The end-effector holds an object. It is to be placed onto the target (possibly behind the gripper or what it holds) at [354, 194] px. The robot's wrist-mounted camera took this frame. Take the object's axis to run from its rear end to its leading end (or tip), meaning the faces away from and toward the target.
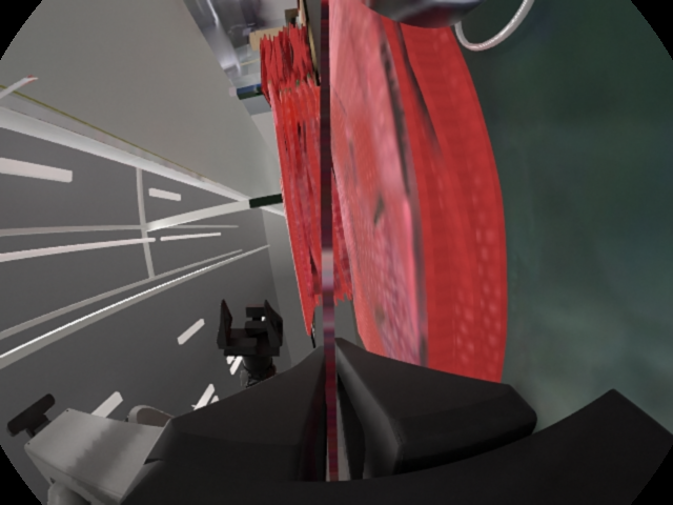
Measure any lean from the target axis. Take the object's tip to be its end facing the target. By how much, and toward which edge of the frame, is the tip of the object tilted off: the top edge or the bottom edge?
8° toward the bottom edge
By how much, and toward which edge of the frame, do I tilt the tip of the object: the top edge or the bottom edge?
8° toward the top edge
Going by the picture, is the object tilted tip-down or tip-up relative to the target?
tip-down
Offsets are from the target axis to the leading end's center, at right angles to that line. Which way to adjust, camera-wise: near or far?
Far.
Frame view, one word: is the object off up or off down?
down
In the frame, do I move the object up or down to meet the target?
up
